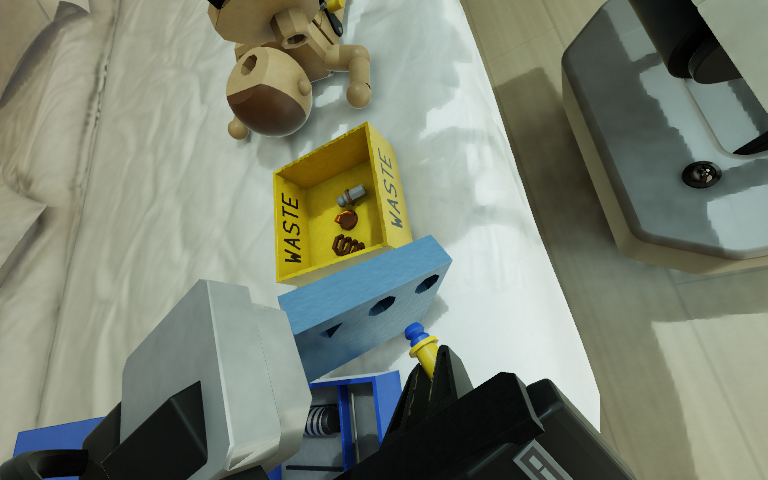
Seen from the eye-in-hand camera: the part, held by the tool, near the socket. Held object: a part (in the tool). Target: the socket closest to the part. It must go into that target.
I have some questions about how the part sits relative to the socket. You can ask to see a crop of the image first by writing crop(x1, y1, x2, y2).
crop(340, 240, 480, 380)
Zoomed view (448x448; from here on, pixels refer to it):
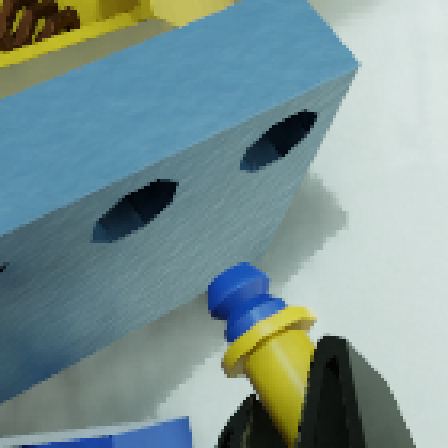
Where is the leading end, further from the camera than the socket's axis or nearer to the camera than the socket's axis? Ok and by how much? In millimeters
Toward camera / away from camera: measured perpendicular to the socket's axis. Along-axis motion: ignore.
Further, 4 mm
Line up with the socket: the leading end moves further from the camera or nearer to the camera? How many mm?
Nearer, 4 mm
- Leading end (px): (228, 278)
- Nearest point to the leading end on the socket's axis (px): (190, 297)
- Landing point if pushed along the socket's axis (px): (172, 195)
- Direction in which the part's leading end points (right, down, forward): [-0.48, -0.68, 0.55]
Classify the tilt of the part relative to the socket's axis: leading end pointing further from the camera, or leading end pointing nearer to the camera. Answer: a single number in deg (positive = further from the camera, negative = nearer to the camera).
3
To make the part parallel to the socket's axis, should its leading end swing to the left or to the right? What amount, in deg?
Left, 2°
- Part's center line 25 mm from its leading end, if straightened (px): (303, 390)
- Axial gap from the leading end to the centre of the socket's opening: 21 mm
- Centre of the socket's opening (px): (135, 211)
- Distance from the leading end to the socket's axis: 9 mm
